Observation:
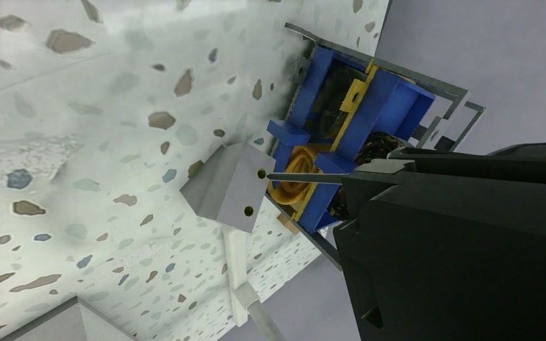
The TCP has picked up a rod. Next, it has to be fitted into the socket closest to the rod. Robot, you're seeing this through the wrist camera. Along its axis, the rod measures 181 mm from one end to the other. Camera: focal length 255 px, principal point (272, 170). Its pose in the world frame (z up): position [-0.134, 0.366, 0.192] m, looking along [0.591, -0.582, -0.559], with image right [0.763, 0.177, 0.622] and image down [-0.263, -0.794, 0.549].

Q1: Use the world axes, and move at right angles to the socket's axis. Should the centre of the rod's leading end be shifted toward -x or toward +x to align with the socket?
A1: +x
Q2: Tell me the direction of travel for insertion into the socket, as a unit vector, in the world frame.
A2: [0.00, -0.61, -0.79]
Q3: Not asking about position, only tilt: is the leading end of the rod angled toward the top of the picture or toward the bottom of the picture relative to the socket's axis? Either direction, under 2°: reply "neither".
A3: up
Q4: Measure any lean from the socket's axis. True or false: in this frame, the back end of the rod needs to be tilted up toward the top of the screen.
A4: True
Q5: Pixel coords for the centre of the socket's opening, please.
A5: (261, 173)
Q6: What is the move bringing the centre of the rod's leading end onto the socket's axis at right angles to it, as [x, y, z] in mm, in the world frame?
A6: [3.8, 1.3, -1.0]
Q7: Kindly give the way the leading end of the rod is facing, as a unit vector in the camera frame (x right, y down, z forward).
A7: [-0.62, 0.00, 0.79]
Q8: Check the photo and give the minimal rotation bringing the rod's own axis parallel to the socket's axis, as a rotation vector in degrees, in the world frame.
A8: [-3, 0, 0]
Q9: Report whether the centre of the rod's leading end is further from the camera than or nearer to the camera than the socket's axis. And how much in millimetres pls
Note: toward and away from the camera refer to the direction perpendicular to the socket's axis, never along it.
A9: nearer, 3.3 mm
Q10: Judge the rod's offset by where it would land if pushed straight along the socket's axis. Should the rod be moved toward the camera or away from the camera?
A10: away from the camera
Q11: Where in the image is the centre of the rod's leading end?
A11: (267, 176)
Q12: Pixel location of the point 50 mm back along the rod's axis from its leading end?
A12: (309, 177)
